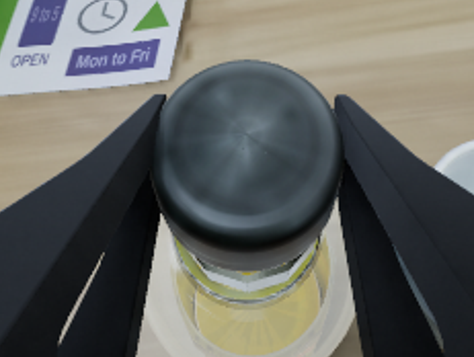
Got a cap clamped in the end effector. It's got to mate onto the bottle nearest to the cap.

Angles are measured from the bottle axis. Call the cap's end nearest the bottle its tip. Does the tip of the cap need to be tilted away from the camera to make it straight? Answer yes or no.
yes

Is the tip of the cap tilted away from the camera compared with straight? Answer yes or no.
no

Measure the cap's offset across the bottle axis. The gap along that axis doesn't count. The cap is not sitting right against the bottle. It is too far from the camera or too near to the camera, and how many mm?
Too far from the camera, by 4 mm.

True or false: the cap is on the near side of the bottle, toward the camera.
False
